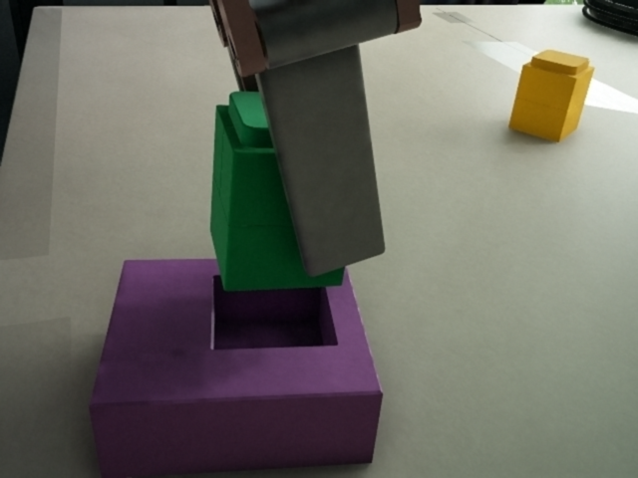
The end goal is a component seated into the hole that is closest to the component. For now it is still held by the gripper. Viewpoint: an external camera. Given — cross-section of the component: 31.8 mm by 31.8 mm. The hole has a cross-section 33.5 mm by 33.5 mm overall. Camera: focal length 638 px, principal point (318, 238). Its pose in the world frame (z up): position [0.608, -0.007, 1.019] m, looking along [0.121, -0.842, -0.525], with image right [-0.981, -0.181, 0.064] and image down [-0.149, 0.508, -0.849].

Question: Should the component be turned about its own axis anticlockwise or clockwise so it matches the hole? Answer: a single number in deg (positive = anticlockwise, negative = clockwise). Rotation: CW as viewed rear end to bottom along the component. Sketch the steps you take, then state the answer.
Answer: Across its bottom, its midline runs from (216, 258) to (326, 254)
Matched to the hole, that would run from (216, 254) to (328, 258)
So it's rolled about 8° anticlockwise
=> -8
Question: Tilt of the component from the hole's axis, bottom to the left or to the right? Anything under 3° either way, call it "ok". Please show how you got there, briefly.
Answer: Bottom at (273, 256)
20 mm back along its center line: (279, 193)
If it were straight, that would be at (275, 193)
The difference has a component of 4.8 px to the right
At about 3.77 px/mm, that's 4.8 / 3.77 = 1.3 mm
Its rear end leans asin(1.3 / 20) = 4° that way, so its bottom points to the left
=> Left
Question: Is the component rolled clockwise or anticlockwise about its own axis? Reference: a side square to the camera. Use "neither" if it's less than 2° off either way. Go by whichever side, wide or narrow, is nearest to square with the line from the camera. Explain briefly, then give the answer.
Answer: Across its bottom, its midline runs from (216, 258) to (326, 254)
Square to the camera, that would run from (216, 250) to (328, 262)
So it's rolled about 15° anticlockwise
=> Anticlockwise
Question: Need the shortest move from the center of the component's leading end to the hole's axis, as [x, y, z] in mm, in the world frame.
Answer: [-1.5, 6.2, 0.0]
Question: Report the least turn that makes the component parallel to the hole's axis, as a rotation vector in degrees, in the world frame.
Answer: [-2, 3, 0]
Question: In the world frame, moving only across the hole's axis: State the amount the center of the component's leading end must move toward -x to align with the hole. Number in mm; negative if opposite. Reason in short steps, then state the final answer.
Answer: Move to the right ≈ 0.1 mm, along [-0.97, -0.22, 0.00]
Move away from the viewer ≈ -6.4 mm, along [0.22, -0.97, 0.00]
x: 0.1 × -0.97 + -6.4 × 0.22 = -1.5 mm
=> 1.5
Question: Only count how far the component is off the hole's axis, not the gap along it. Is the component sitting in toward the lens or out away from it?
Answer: out
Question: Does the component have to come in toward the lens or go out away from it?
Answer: in
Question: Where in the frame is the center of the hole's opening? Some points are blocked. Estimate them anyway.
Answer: (271, 308)
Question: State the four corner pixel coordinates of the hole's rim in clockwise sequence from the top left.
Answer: (212, 275), (322, 273), (338, 345), (210, 349)
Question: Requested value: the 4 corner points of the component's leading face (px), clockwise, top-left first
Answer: (209, 229), (313, 227), (342, 286), (224, 291)
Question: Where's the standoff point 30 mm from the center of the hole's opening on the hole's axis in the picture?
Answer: (274, 216)
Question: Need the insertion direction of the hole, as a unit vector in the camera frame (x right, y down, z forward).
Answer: [-0.06, 0.85, 0.53]
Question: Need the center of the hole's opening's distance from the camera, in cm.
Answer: 18.3 cm
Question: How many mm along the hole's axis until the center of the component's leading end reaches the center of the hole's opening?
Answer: 13.4 mm
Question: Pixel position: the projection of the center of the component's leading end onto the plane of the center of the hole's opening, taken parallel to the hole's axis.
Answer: (271, 294)
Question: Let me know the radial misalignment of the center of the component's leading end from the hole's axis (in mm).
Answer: 6.4
